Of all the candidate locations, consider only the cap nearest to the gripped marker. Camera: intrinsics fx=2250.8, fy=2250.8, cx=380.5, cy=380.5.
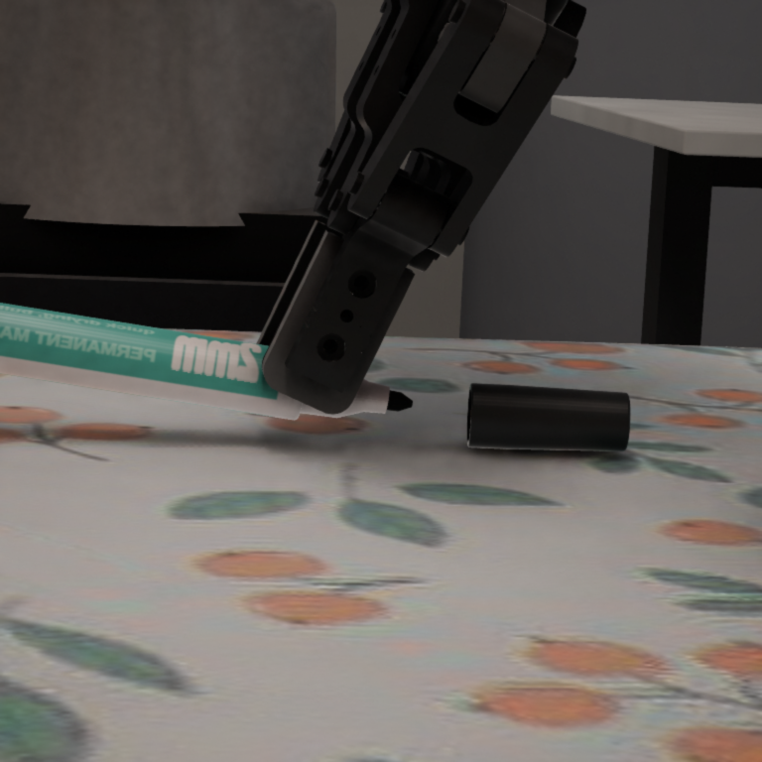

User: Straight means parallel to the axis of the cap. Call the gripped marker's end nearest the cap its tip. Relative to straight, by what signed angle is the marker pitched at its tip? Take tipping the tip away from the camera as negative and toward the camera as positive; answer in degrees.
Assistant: -5°
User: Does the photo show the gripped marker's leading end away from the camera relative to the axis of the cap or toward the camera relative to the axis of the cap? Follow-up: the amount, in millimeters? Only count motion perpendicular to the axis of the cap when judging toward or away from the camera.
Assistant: Can't tell exactly from this view: probably between 6 mm toward and 10 mm away. I'd look again from closer, or from another side.
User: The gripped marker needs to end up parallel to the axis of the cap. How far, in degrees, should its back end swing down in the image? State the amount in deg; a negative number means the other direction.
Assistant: 7
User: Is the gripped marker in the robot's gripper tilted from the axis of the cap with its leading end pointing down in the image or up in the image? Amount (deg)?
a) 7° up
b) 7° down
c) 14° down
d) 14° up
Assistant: b
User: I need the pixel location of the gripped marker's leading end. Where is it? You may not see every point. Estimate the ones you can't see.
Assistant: [412, 403]
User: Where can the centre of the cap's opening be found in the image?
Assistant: [469, 415]
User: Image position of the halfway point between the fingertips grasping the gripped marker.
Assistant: [308, 360]
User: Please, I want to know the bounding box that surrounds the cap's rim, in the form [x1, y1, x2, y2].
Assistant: [467, 388, 471, 442]
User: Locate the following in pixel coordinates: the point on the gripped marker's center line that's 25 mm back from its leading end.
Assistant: [307, 387]
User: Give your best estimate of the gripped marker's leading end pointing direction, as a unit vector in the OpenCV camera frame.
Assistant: [0.98, 0.16, 0.11]
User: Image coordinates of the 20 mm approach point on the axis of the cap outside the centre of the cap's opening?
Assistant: [384, 411]
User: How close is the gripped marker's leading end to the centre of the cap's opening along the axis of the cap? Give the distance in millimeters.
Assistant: 14 mm
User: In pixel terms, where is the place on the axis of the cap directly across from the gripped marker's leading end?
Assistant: [411, 412]
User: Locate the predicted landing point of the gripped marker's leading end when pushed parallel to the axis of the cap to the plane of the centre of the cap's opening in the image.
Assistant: [470, 406]
